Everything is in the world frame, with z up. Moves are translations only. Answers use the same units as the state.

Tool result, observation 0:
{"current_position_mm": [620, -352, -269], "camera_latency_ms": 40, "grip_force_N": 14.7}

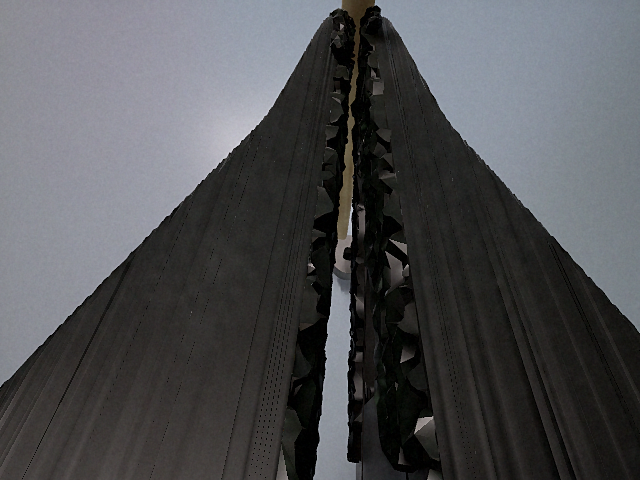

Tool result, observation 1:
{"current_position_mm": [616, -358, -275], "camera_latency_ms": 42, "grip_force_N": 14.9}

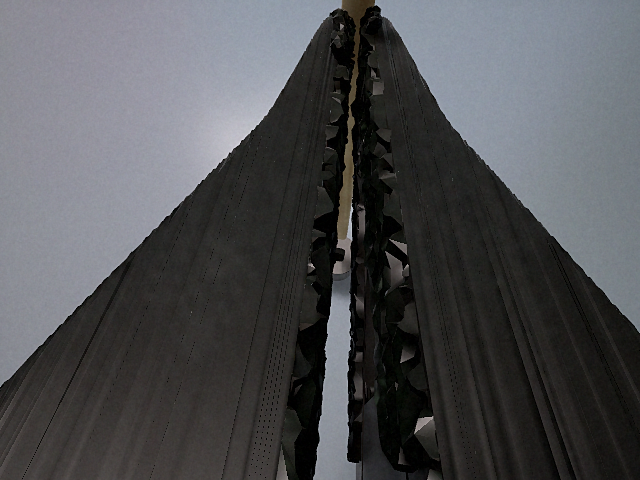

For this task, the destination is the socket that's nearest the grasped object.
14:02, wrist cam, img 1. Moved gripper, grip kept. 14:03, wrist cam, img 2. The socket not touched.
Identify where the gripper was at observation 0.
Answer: [620, -352, -269]
